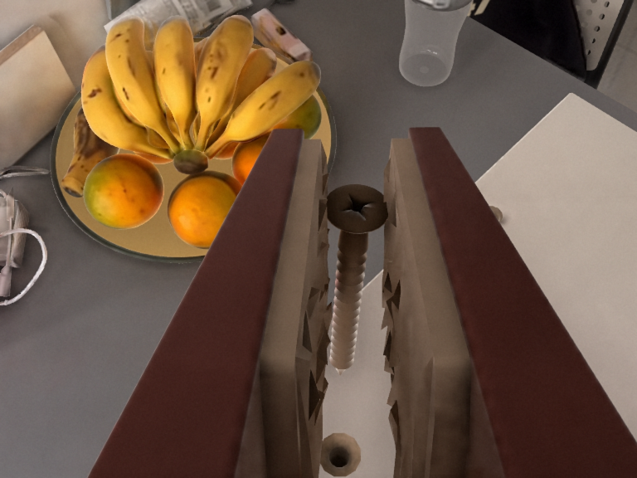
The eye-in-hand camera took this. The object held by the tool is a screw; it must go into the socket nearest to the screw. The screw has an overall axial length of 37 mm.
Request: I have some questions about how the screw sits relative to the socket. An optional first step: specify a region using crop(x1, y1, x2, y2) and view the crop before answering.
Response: crop(140, 138, 480, 478)
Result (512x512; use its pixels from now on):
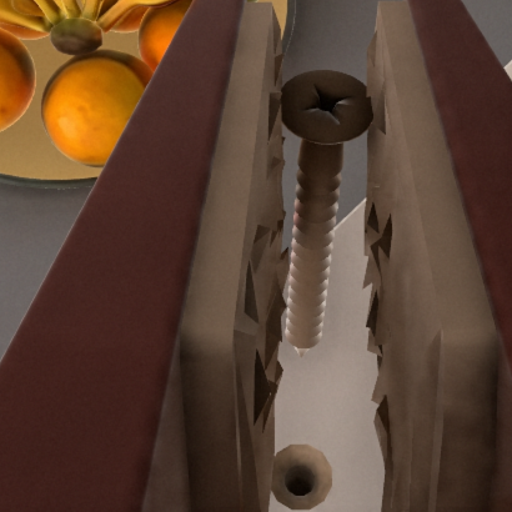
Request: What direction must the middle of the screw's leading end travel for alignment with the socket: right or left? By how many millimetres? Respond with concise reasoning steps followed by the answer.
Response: Bottom at x=300, y=358, socket at x=300, y=476
Gap along the axis ≈ 22.7 mm
Pushed straight in, it lands at x=296, y=415
Its miss has a component of 3.3 px left
Scale that way ≈ 8.25 px/mm
Offset = 3.3 / 8.25 = 0.4 mm
Final answer: Right, 0.4 mm
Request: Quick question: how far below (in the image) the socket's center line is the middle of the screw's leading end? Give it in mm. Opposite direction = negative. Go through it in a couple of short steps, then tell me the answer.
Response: Bottom at x=300, y=358, socket at x=300, y=476
Gap along the axis ≈ 22.7 mm
Pushed straight in, it lands at x=296, y=415
Its miss has a component of 61.2 px toward the top of the picture
Scale that way ≈ 8.45 px/mm
Offset = 61.2 / 8.45 = 7.2 mm
Final answer: -7.2
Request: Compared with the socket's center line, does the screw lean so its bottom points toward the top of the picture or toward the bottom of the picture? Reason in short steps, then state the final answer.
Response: Bottom at x=300, y=358
30 mm back along its center line: x=320, y=162
If it were straight, that would be at x=311, y=232
The difference has a component of 73.4 px toward the top of the picture
At about 11.71 px/mm, that's 73.4 / 11.71 = 6.3 mm
Its upper end leans asin(6.3 / 30) = 12° that way, so its bottom points toward the bottom of the picture
Final answer: Down
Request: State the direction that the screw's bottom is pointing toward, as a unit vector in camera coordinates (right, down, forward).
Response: [-0.02, 0.67, 0.74]
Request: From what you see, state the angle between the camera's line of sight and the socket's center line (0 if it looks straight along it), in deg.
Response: 11°
